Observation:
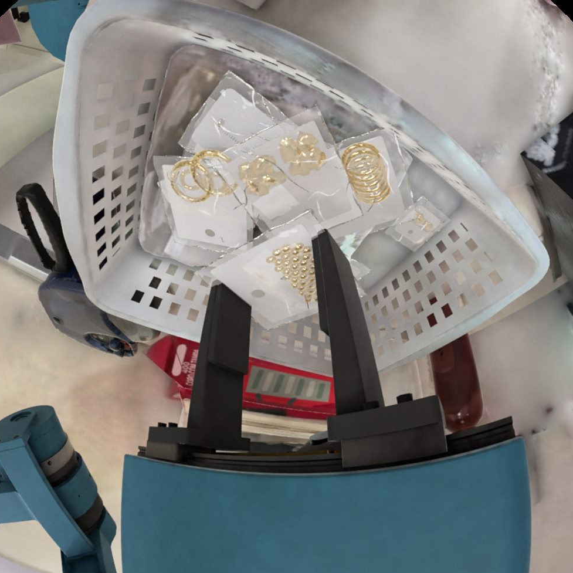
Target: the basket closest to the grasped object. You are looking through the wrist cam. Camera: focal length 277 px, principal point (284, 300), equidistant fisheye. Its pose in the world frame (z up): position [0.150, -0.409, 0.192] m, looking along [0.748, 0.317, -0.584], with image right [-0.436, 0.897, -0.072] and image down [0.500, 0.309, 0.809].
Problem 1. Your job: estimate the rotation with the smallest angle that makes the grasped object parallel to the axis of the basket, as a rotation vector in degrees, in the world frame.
[3, 3, 0]

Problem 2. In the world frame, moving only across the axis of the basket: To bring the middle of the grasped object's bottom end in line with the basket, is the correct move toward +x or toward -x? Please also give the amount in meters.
+x, 0.005 m

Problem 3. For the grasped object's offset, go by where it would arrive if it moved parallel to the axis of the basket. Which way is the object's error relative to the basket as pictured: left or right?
Left

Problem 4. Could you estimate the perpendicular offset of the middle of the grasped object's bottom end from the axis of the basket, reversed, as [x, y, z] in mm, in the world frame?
[4.6, 10.4, 0.0]

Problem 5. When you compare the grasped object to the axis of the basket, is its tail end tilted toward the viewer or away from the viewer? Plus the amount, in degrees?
toward, 2 deg

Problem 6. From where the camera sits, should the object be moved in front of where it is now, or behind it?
behind

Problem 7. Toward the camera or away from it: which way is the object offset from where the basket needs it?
Toward

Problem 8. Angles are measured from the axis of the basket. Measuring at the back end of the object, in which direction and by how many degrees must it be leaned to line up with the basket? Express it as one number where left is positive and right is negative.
+4°

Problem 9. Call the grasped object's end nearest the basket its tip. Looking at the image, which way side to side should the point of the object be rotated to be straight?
Right
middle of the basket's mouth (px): (293, 286)
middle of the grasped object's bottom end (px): (277, 283)
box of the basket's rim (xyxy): [90, 15, 542, 379]
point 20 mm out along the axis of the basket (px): (290, 320)
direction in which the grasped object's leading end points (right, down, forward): [0.00, -0.79, 0.61]
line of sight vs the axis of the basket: 51 deg
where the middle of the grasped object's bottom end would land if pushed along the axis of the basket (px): (278, 274)
